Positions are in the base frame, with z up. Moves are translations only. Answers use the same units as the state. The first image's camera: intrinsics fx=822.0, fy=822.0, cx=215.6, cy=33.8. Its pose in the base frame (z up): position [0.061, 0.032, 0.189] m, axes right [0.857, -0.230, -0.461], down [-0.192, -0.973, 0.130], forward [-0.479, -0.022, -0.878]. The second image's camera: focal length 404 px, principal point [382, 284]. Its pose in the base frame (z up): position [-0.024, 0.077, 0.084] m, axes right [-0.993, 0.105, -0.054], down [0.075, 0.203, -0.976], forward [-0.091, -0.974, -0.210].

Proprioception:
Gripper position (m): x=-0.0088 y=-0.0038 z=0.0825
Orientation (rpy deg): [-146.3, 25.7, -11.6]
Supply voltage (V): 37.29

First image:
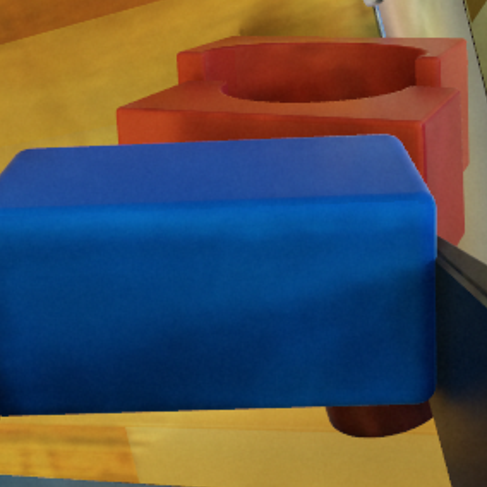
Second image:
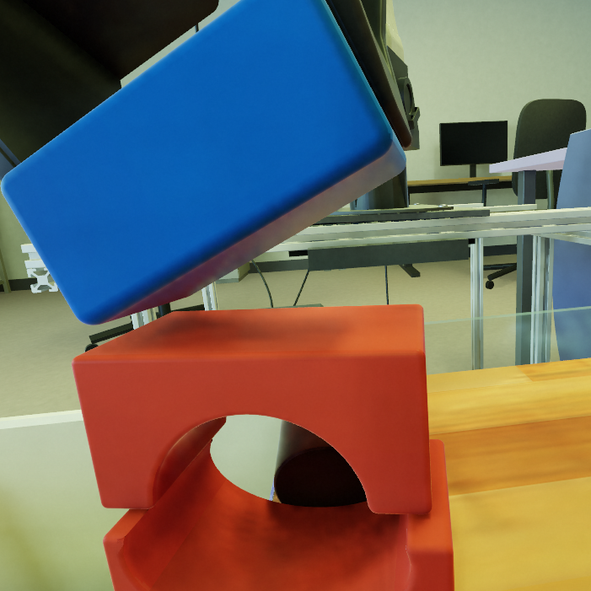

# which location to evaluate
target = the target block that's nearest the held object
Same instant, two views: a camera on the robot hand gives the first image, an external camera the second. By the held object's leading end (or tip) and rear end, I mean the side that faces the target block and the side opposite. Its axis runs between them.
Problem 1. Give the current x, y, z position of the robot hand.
x=-0.0088 y=-0.0038 z=0.0825

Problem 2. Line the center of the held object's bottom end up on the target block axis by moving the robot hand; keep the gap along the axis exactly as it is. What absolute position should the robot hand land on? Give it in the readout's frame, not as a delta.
x=-0.0082 y=-0.0042 z=0.0825
